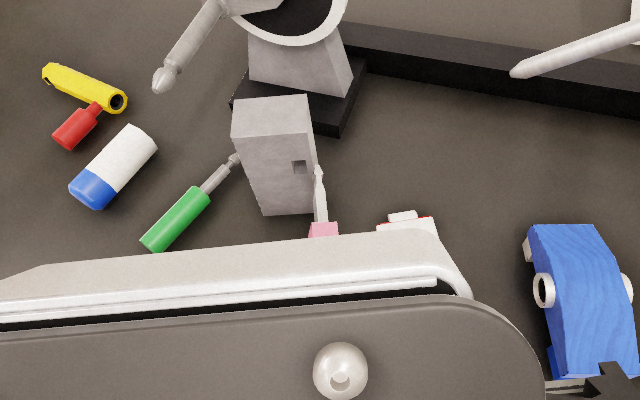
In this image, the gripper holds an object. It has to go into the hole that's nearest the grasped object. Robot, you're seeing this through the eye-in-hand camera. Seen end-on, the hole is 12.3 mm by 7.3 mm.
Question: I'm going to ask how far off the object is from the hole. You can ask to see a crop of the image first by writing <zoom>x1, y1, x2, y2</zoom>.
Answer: <zoom>250, 150, 350, 250</zoom>
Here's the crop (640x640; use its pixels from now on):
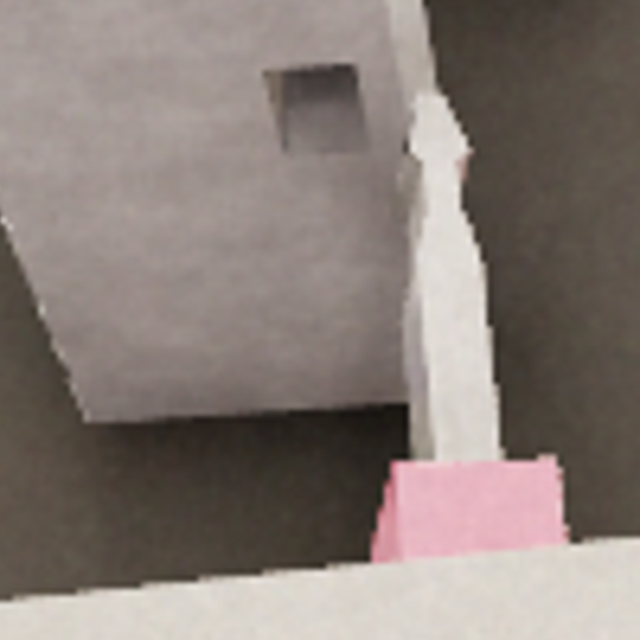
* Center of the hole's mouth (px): (318, 111)
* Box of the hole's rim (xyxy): [262, 63, 372, 157]
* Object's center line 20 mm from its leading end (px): (444, 330)
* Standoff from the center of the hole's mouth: 1 mm
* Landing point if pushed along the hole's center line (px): (424, 109)

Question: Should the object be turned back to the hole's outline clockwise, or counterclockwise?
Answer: counterclockwise

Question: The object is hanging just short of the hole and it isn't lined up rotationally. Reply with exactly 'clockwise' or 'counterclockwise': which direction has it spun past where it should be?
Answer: clockwise
